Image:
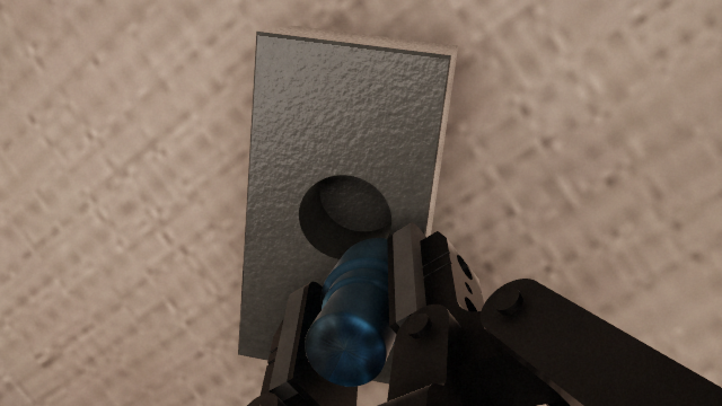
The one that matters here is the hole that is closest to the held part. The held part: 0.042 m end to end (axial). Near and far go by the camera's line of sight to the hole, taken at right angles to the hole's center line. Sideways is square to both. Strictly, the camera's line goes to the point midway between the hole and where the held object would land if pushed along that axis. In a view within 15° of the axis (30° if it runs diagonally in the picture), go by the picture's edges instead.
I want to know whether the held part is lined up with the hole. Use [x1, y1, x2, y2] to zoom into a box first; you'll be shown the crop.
[280, 120, 560, 400]
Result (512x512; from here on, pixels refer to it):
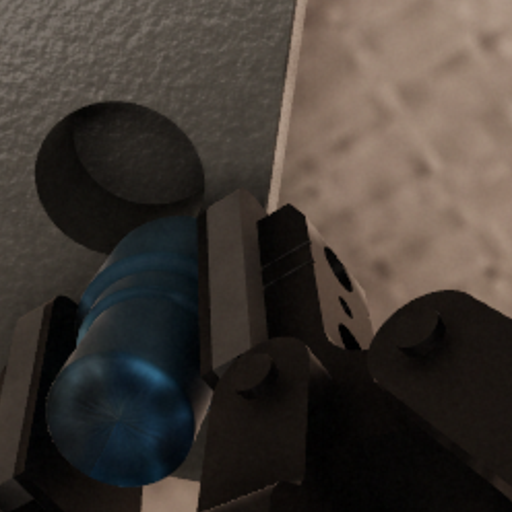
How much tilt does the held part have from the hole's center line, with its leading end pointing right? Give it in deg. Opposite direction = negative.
1
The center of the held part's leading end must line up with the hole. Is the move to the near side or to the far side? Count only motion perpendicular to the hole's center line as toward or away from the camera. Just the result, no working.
near side
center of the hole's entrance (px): (118, 180)
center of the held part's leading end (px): (187, 291)
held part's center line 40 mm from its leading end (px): (130, 416)
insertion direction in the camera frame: [0.18, -0.28, 0.94]
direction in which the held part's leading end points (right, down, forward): [0.19, -0.26, 0.95]
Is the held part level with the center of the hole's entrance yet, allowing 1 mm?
no
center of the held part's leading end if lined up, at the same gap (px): (102, 204)
